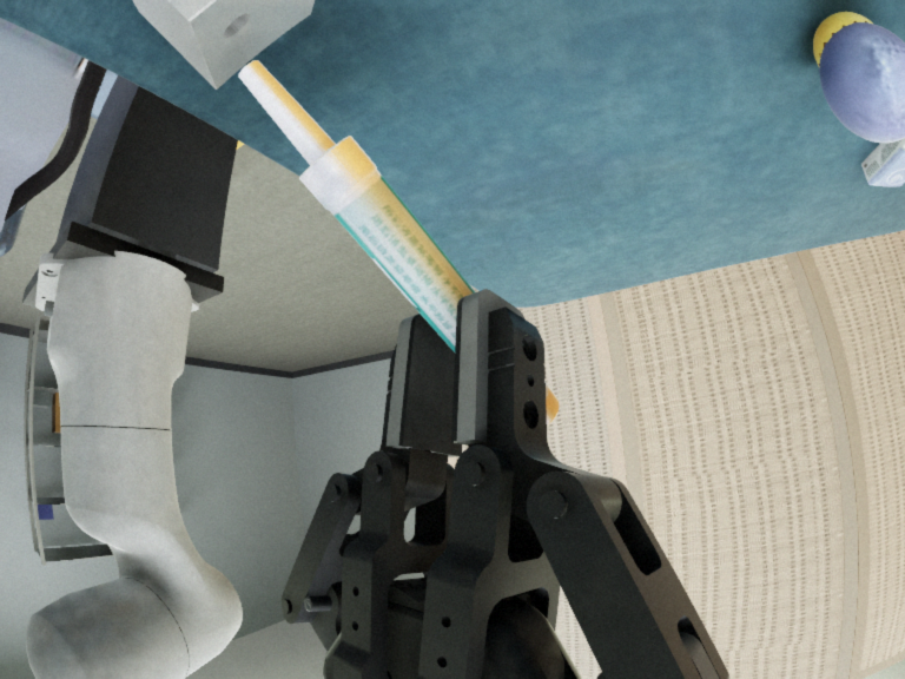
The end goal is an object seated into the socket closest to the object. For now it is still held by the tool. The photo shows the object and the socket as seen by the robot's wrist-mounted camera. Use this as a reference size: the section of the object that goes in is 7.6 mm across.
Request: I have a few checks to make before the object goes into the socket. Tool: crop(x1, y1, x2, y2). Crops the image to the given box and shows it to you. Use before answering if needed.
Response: crop(150, 0, 350, 200)
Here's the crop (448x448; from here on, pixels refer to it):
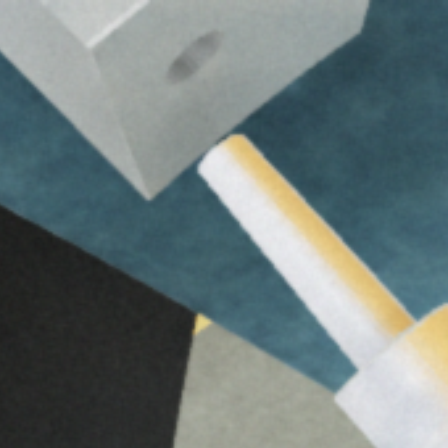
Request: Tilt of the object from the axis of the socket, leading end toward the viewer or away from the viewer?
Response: Away
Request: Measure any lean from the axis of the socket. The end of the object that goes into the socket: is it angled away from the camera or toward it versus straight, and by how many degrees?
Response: Away from the camera, 2.9°
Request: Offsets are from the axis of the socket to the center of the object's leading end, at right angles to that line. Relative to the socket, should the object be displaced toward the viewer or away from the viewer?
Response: Away from the viewer
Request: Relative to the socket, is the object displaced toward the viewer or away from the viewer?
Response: Toward the viewer
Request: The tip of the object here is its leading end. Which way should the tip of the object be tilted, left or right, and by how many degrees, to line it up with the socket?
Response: Left, 2.9 degrees
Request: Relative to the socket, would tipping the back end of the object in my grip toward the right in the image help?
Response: Yes
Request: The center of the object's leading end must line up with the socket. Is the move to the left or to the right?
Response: Right
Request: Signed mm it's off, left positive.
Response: 5 mm
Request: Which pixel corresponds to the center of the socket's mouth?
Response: (194, 57)
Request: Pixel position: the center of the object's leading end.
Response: (220, 153)
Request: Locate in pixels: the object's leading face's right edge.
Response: (242, 134)
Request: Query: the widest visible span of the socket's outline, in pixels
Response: 76
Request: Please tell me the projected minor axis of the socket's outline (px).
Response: 25
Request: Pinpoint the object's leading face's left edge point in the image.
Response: (198, 172)
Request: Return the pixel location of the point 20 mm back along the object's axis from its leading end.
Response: (332, 281)
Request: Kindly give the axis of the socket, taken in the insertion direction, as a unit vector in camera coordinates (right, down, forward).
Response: [-0.61, -0.62, -0.50]
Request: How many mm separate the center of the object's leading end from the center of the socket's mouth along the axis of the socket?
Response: 13 mm
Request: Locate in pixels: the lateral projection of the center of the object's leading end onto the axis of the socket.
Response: (263, 126)
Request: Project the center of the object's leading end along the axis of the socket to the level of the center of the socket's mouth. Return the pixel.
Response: (149, 81)
